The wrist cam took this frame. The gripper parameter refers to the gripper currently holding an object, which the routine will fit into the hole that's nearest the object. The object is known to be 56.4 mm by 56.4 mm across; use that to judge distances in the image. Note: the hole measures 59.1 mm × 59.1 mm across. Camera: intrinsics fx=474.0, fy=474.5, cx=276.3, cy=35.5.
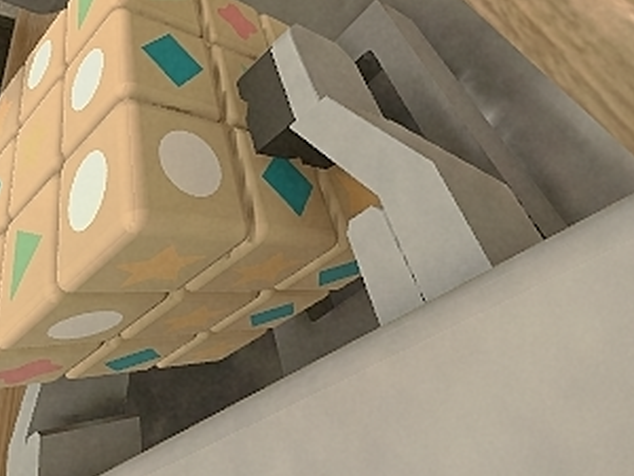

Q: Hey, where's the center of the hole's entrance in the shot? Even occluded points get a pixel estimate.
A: (342, 176)
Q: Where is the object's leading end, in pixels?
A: (269, 187)
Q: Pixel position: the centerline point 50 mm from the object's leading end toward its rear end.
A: (69, 151)
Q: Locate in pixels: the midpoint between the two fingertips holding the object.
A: (181, 155)
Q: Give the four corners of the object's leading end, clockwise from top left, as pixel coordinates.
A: (187, 151), (311, 35), (409, 249), (222, 361)
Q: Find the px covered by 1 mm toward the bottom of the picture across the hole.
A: 3.4
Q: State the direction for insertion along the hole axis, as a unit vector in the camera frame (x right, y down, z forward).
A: [0.74, 0.34, 0.58]
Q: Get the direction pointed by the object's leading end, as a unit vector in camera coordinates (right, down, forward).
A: [0.71, 0.33, 0.63]
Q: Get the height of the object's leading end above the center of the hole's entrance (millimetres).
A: 35 mm
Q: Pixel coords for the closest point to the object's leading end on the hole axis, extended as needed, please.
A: (255, 154)
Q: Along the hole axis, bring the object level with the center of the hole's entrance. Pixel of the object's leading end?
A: (360, 206)
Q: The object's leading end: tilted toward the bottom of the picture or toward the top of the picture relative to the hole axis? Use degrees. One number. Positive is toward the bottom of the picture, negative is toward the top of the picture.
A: -1
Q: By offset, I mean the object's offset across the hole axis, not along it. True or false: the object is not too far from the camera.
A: True
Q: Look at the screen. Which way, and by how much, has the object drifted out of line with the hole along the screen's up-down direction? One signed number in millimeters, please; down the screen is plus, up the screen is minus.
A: +7 mm
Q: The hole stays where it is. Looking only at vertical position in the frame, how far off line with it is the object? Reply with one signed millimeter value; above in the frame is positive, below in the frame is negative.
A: -7 mm
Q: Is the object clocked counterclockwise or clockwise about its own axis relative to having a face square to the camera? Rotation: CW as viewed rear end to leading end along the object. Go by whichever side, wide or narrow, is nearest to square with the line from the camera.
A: Counterclockwise
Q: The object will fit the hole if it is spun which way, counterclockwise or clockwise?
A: counterclockwise
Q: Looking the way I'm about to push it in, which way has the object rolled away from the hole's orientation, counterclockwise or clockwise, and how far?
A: Clockwise, 3°.
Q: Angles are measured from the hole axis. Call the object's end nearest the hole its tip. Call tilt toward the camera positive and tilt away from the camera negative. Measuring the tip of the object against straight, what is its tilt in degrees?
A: -3°
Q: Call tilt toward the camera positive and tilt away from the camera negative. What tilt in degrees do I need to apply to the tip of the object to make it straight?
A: +3°
